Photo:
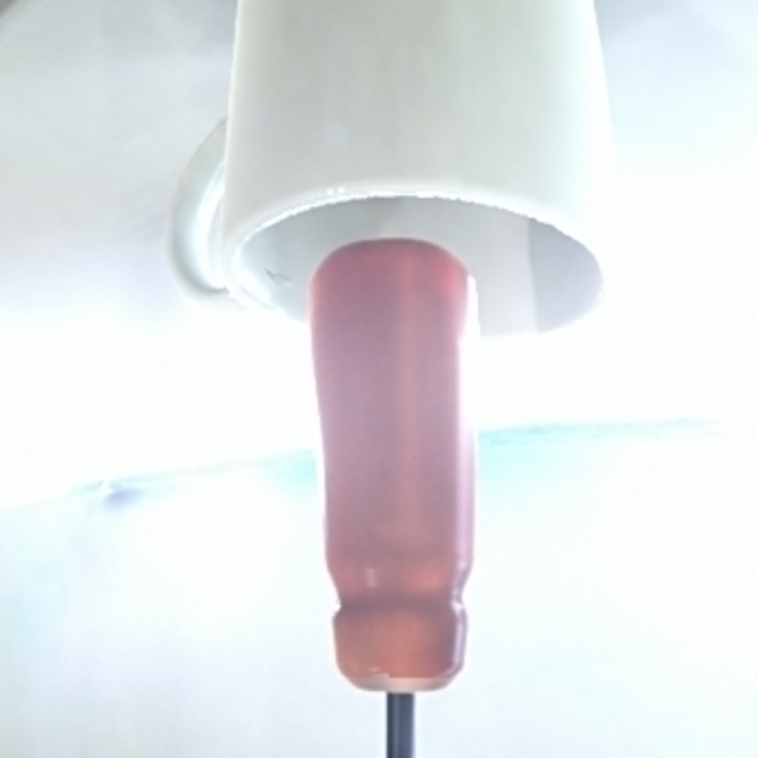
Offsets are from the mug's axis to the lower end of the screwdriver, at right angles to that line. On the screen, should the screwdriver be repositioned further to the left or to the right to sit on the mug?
It should be repositioned further to the right.
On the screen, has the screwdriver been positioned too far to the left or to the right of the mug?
It has been positioned too far to the left.
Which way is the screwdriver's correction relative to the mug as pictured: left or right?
Right
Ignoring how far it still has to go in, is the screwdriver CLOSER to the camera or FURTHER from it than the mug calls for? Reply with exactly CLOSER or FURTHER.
CLOSER
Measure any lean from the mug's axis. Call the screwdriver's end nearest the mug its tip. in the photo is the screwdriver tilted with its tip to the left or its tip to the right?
left
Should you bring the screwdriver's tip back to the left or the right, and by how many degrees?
The right, 4°
